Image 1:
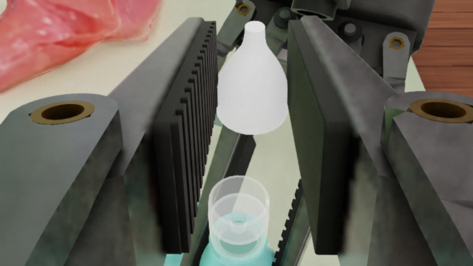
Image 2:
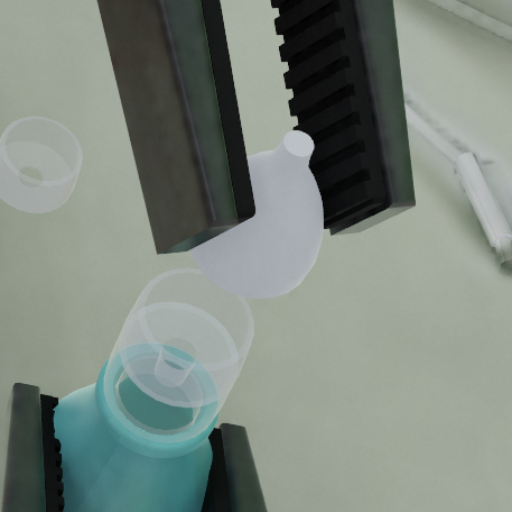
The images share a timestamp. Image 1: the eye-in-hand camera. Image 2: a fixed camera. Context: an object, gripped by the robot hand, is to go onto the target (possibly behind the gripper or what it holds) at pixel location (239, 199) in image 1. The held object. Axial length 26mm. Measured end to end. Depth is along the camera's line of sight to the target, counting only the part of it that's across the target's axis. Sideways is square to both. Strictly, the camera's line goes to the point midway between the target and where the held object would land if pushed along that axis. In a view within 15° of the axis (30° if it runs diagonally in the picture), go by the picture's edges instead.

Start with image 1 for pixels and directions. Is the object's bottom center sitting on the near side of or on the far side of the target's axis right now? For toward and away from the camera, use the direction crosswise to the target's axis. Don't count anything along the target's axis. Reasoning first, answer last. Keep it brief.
Image 1: bottom at (251, 108), target at (239, 199)
Image 2: bottom at (249, 244), target at (196, 317)
Let g be the gap along the axis, d the offset away from image 1's camera, and s the offset to the right in image 1
s ≈ 3.3 mm
In image 1 it looks 24.2 mm out along the axis: 0.56 g + 0.83 d - 0.02 s = 24.2
In image 2 it looks 13.3 mm out along the axis: 0.59 g - 0.62 d - 0.52 s = 13.3
Solving: g = 32.9 mm, d = 7.1 mm
Final answer: far side
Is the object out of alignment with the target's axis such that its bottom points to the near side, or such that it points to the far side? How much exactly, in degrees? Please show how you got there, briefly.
If it were straight, the object would be seen about 46° from end-on
It's seen about 45° from end-on
Its rear end leans 46 - 45 = 1° to the near side, so its bottom points to the far side
Final answer: 1° to the far side
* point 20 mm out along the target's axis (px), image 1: (239, 158)
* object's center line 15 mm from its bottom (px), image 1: (253, 64)
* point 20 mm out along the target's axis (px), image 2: (231, 248)
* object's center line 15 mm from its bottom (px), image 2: (277, 187)
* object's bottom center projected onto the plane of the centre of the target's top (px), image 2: (190, 358)
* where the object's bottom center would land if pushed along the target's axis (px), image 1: (249, 181)
